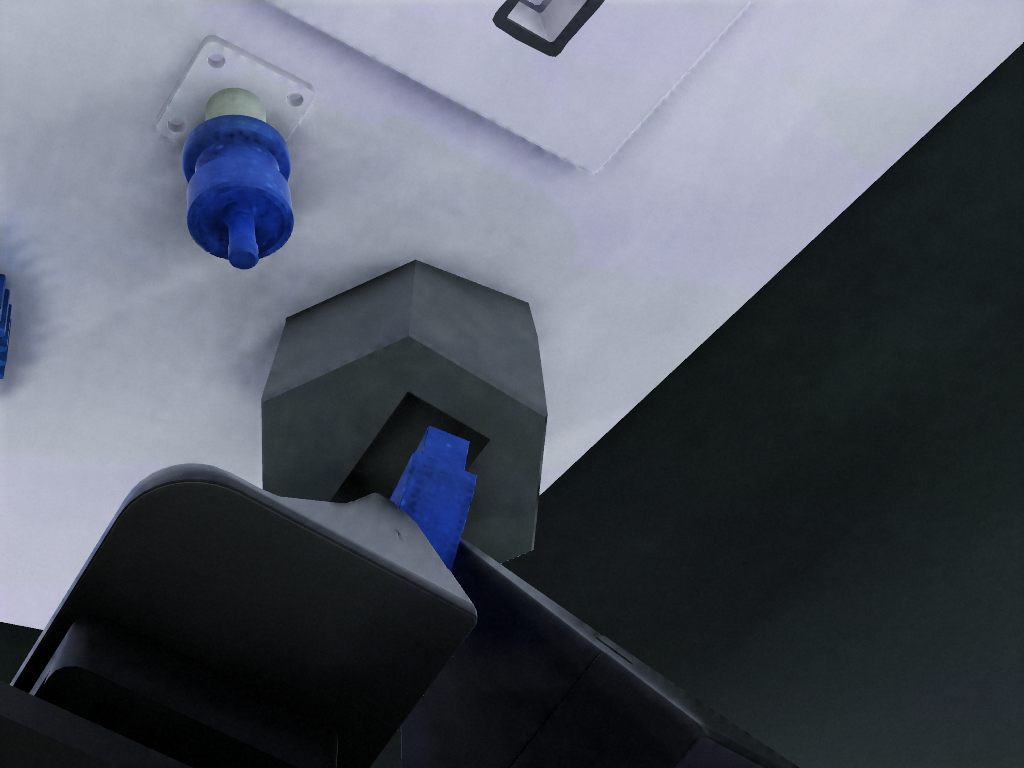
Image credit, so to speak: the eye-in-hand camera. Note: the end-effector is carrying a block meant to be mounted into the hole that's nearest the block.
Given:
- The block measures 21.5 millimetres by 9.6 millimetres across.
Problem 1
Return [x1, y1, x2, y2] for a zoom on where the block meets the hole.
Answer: [250, 260, 660, 670]
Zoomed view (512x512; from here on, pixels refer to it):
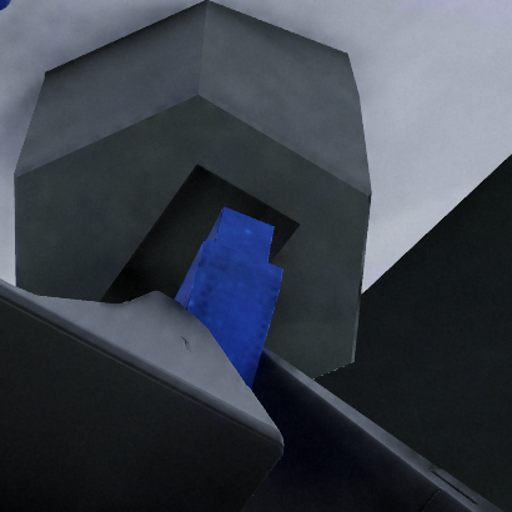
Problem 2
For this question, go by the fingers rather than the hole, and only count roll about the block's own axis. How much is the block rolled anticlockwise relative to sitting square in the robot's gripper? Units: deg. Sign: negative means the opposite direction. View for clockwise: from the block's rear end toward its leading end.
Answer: +10
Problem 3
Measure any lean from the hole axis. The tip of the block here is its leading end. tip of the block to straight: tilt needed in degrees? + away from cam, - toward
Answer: +8°
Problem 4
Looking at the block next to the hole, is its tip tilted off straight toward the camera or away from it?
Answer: Its tip is tilted off toward the camera.
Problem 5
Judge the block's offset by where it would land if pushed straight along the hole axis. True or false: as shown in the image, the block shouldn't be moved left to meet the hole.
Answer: False
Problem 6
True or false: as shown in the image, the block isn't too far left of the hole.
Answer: True
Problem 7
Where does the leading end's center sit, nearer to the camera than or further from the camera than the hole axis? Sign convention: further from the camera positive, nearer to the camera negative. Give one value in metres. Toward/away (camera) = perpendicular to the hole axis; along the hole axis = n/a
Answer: -0.0041
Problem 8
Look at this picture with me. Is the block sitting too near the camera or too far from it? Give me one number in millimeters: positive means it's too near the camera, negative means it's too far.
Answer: +4.1 mm
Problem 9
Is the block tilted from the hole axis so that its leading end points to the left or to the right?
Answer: right
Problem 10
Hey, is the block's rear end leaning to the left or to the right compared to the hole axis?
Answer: left
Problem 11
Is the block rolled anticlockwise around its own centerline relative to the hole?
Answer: yes
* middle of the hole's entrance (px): [190, 273]
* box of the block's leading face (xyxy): [167, 206, 274, 333]
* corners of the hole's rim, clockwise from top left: [197, 163], [300, 223], [183, 375], [83, 322]
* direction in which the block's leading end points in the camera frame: [0.07, -0.56, 0.82]
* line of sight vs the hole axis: 31 degrees
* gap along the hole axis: 0.0059 m
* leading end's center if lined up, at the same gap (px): [187, 298]
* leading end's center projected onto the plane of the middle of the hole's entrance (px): [221, 247]
